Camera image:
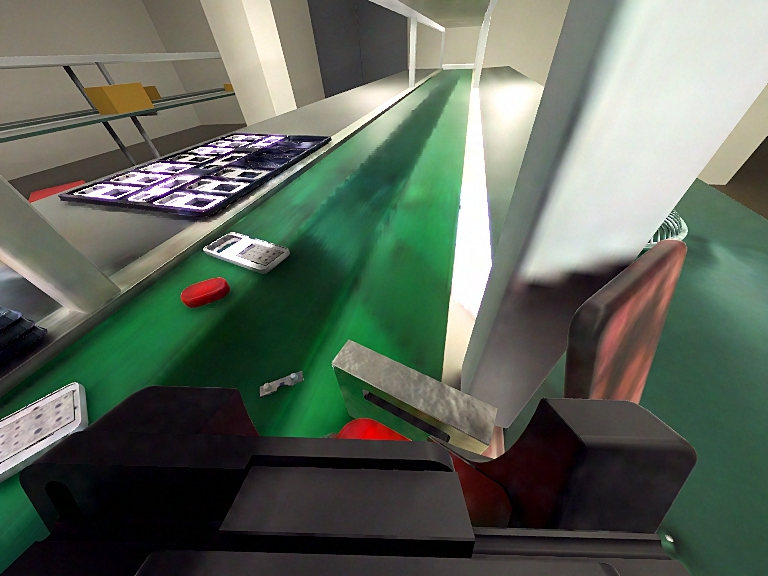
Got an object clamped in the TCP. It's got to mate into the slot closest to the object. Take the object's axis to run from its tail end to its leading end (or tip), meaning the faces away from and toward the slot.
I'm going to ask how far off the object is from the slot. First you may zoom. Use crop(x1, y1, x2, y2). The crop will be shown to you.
crop(300, 350, 460, 510)
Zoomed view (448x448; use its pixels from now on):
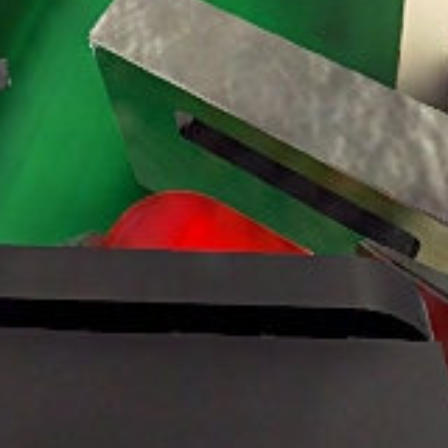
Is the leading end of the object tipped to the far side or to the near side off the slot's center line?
Far side
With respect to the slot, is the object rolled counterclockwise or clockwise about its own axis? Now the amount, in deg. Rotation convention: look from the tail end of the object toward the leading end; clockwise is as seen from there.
0°
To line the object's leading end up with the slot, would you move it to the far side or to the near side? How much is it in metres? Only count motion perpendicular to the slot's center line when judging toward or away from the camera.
0.0004 m to the far side
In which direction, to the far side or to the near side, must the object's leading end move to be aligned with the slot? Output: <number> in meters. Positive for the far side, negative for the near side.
0.0004
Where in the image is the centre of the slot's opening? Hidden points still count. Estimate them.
[289, 182]
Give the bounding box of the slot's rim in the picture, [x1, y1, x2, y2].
[174, 113, 418, 259]
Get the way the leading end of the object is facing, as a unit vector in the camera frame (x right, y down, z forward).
[0.45, -0.47, 0.76]
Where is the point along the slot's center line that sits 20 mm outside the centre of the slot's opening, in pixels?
[247, 274]
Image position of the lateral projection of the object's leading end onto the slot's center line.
[263, 238]
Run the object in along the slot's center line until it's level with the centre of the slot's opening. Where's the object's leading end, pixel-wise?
[289, 182]
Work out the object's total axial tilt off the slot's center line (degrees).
12
